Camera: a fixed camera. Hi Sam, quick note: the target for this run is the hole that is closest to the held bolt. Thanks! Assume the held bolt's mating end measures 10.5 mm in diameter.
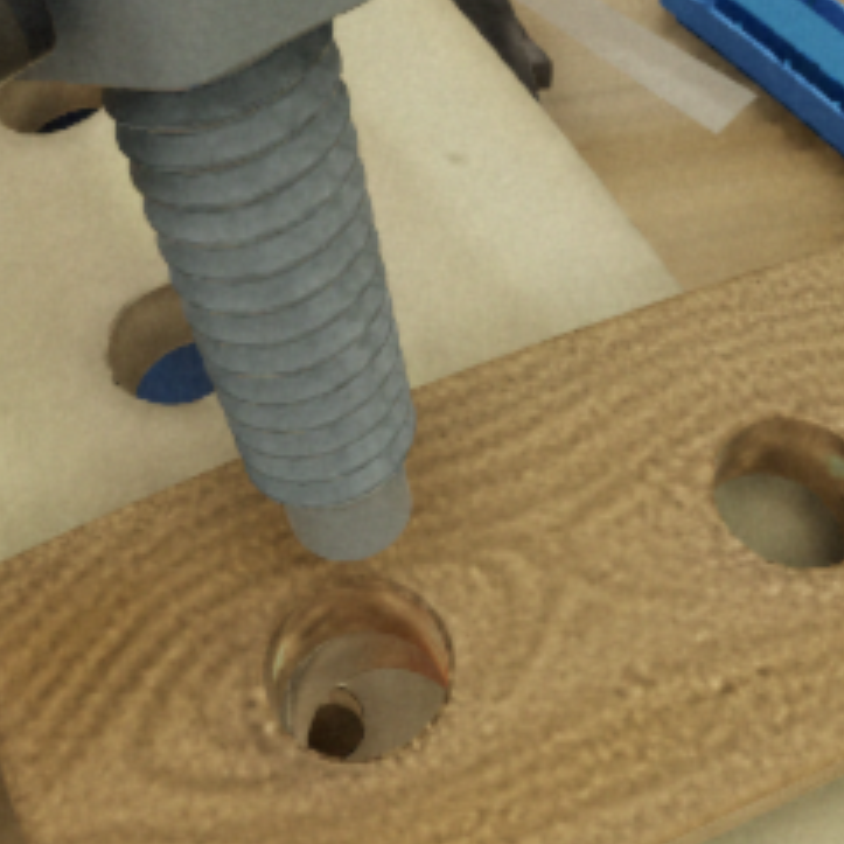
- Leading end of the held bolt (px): (352, 514)
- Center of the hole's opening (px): (354, 666)
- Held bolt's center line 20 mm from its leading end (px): (291, 311)
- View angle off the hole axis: 21°
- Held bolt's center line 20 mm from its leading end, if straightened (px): (322, 349)
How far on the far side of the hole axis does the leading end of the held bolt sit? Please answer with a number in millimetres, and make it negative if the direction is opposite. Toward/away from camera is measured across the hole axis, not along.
9
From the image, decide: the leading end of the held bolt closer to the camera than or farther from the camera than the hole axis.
Farther
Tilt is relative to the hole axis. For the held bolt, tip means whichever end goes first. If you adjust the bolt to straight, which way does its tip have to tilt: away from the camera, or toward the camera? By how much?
Away from the camera, 9 degrees
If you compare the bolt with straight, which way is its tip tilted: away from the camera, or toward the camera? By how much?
Toward the camera, 9 degrees
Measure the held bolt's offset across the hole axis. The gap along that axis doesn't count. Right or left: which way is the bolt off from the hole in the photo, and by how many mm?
Right, 2 mm
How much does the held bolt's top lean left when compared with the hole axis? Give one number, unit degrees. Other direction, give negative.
4
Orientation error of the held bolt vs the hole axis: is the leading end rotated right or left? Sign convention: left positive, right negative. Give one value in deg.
-4
